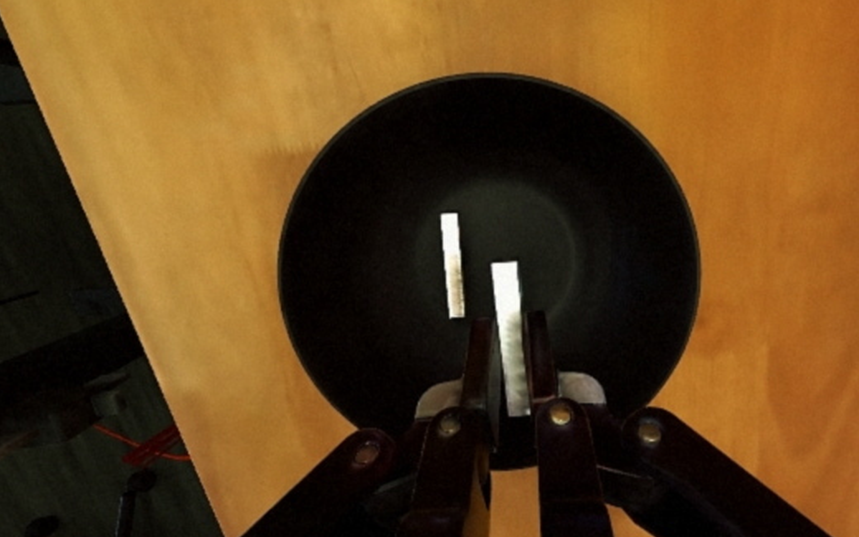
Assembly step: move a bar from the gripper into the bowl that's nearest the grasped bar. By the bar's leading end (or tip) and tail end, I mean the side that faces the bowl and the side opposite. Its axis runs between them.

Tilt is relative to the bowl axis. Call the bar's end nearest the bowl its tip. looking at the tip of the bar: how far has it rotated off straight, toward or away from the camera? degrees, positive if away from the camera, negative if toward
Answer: +8°
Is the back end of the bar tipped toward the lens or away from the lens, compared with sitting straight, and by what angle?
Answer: Toward the lens, 8°
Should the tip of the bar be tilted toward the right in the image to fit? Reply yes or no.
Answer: no
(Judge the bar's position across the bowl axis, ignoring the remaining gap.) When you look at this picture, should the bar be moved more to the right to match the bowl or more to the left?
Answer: left
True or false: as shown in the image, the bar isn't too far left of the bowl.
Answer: True
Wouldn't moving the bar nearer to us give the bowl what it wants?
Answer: Yes
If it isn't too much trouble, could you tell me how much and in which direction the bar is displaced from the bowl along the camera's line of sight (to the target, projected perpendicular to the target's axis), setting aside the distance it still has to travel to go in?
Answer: 6.9 mm away from the camera
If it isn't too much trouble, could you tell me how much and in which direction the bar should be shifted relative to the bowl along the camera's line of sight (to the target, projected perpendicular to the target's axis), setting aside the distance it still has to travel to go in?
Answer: 6.9 mm toward the camera
